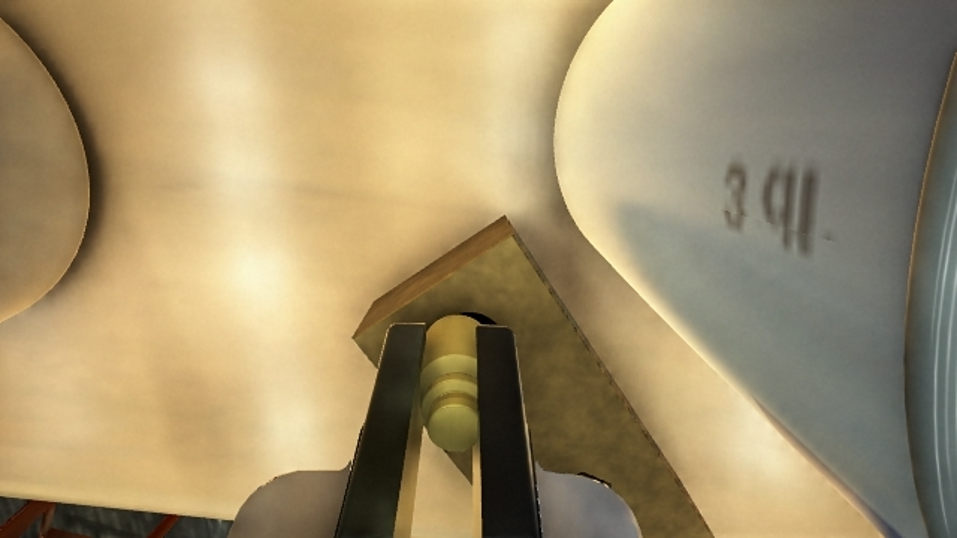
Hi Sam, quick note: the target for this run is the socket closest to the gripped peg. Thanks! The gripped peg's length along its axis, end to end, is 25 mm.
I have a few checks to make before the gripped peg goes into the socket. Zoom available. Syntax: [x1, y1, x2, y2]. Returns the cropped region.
[290, 240, 520, 470]
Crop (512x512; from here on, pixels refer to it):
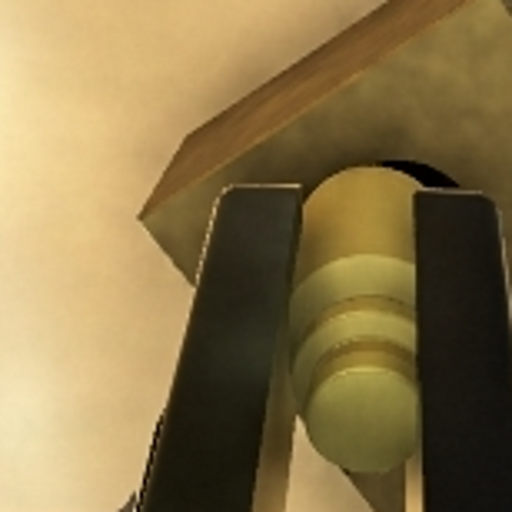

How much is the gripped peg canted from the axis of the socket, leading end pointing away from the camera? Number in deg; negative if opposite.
-3

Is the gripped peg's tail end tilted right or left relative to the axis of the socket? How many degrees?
right, 1°

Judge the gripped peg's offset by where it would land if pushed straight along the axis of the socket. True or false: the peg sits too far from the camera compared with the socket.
False

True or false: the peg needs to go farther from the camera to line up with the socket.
True

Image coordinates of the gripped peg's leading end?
(371,231)

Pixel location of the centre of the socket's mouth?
(399,239)

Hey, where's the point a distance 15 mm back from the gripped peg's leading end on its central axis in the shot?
(366,328)

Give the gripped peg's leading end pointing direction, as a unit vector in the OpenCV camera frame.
[-0.02, -0.33, 0.95]

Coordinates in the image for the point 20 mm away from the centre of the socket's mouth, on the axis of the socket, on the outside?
(397,360)

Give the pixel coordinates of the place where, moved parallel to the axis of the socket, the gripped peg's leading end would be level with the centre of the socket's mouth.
(373,216)

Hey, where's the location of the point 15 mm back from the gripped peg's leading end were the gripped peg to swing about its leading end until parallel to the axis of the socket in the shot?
(364,319)
